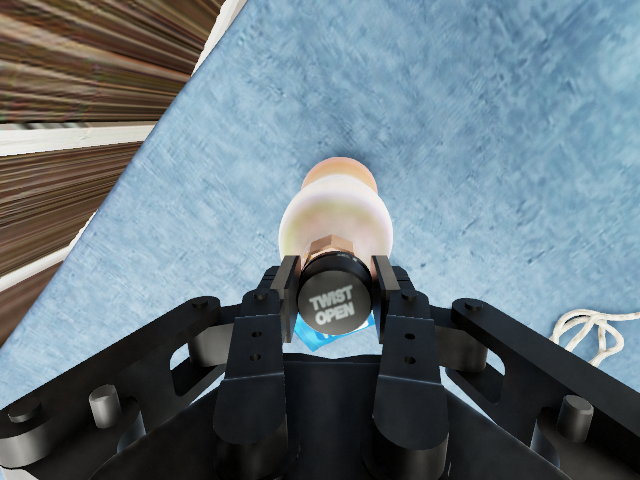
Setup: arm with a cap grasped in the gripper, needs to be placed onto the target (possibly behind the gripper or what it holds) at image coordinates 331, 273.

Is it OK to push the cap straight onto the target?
Not yet. Move the cap 2.0 mm left and 4.9 mm toward the camera. Then guide it straight on.
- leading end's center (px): [335, 285]
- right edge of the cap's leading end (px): [372, 286]
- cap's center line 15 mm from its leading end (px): [335, 301]
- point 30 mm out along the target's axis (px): [330, 307]
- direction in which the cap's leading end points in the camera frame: [0.06, -0.32, 0.95]
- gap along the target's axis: 2.0 mm
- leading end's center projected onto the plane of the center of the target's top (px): [335, 283]
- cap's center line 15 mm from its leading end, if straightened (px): [335, 302]
